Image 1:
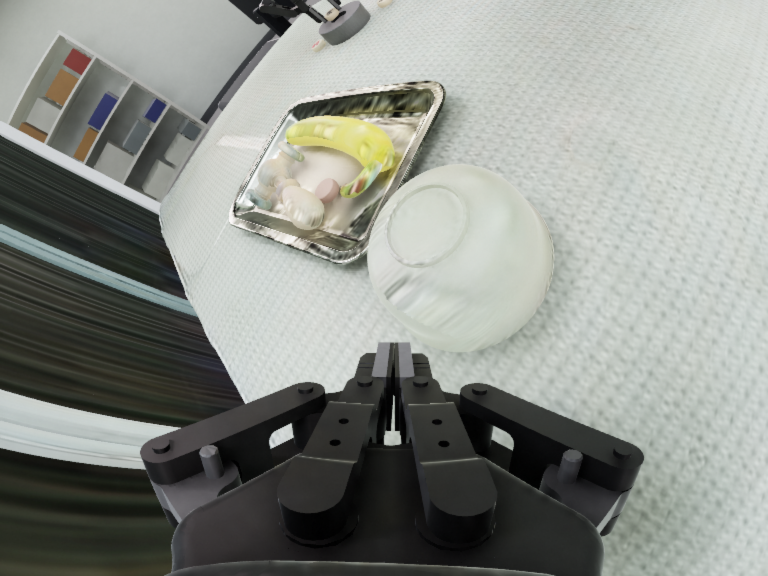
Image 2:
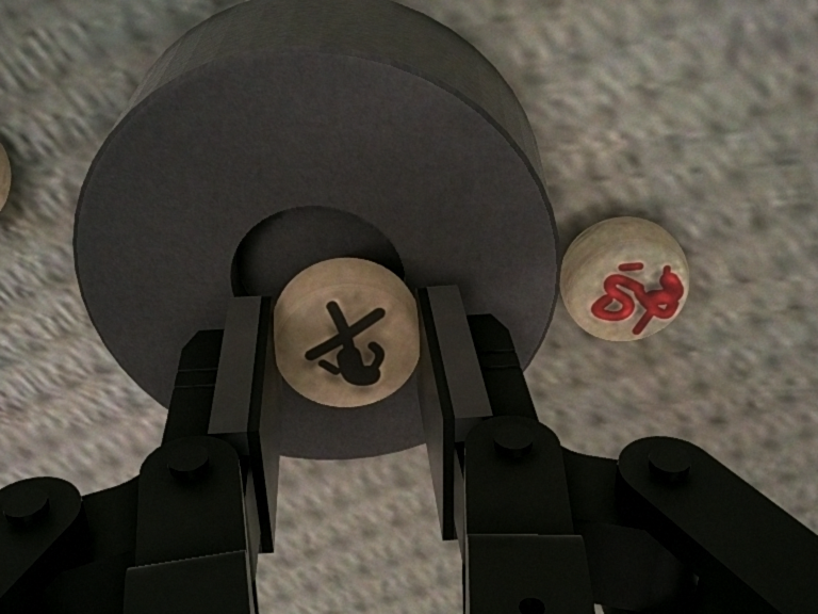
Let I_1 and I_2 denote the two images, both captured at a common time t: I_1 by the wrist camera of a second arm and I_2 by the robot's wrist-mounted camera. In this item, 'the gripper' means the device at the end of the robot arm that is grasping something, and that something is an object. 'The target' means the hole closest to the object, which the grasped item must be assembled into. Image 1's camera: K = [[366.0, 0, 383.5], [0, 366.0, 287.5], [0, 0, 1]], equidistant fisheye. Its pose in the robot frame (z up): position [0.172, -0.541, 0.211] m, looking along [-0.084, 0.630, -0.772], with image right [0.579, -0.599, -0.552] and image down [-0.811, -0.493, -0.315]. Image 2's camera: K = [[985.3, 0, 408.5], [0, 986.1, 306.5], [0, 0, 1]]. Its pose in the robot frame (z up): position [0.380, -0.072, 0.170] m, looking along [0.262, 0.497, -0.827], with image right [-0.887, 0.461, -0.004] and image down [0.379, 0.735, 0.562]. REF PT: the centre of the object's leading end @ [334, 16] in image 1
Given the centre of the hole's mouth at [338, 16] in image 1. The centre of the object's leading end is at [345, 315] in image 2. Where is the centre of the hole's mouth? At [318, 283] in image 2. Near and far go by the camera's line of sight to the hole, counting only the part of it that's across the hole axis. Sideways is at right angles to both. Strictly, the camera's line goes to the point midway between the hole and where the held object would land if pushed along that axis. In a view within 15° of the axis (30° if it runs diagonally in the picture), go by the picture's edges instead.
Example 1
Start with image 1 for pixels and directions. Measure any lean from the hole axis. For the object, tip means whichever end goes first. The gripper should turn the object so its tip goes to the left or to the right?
So the tip goes to the left.
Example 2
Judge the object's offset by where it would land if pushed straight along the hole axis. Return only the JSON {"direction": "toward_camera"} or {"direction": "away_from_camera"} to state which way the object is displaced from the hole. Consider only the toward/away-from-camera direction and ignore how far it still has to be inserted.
{"direction": "away_from_camera"}
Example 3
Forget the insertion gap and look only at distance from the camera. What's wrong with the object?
Too far from the camera.
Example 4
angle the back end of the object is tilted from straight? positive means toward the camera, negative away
+2°
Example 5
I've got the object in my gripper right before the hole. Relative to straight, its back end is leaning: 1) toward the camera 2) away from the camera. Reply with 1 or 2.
1
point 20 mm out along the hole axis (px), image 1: [330, 8]
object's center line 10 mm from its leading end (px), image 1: [329, 12]
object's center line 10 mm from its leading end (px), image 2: [347, 349]
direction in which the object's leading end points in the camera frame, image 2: [-0.08, -0.52, 0.85]
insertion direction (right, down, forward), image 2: [0.00, -0.56, 0.83]
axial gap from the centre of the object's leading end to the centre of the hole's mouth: 0.4 cm
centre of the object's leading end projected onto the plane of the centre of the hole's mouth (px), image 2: [347, 302]
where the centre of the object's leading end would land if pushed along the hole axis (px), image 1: [335, 18]
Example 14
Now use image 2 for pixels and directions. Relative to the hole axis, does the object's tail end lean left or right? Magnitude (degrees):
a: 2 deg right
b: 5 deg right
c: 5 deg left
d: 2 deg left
b
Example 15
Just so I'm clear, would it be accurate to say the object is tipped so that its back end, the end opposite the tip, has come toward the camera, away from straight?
Yes
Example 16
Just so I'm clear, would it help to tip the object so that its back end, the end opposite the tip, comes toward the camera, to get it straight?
No
